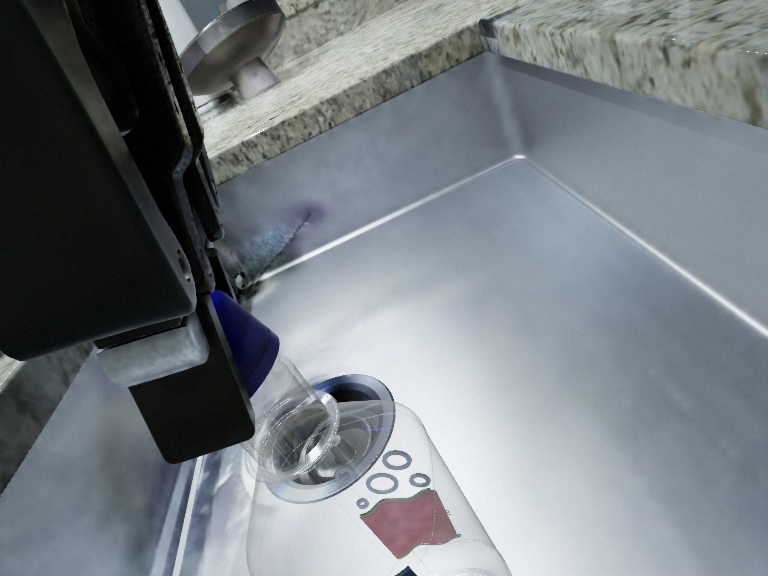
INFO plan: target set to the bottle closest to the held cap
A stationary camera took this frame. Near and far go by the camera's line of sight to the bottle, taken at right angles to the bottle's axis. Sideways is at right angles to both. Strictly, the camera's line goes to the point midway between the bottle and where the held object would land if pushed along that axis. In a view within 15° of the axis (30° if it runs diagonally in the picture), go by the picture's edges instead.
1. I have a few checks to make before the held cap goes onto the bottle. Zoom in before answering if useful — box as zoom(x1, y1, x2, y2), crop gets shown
zoom(160, 280, 330, 450)
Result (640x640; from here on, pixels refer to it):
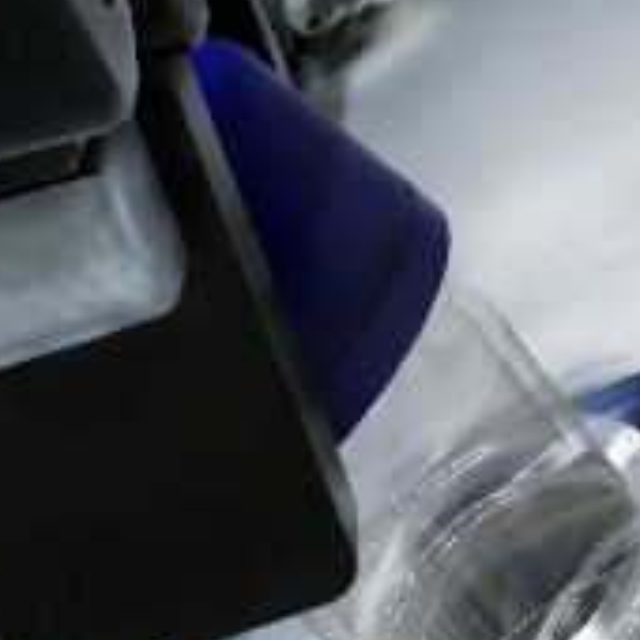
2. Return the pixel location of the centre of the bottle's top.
[354, 409]
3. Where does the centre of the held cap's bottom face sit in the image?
[298, 371]
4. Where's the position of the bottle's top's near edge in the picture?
[418, 483]
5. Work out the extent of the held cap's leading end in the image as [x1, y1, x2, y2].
[146, 203, 453, 562]
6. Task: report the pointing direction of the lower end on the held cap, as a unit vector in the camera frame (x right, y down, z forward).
[0.62, 0.65, 0.43]
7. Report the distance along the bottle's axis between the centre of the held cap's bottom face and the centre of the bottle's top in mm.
4.4 mm
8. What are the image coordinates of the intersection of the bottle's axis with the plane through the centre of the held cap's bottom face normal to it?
[321, 370]
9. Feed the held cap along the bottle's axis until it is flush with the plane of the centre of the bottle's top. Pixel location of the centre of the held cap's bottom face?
[331, 409]
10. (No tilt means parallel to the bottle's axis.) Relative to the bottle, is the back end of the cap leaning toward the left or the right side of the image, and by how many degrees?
Toward the left side, 11 degrees
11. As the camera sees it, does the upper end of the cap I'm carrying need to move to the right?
Yes
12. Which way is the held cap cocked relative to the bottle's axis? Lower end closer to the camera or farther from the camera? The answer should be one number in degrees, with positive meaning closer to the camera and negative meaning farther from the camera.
10
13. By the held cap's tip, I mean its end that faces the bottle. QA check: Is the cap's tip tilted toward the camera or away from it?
The tip is tilted 10° toward the camera.
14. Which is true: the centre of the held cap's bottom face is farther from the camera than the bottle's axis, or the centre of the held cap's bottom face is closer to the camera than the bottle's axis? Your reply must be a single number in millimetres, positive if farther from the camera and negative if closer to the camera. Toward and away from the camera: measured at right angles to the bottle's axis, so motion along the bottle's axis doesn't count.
2.0
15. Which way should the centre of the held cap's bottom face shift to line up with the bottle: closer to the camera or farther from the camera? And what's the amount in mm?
closer, 2.0 mm
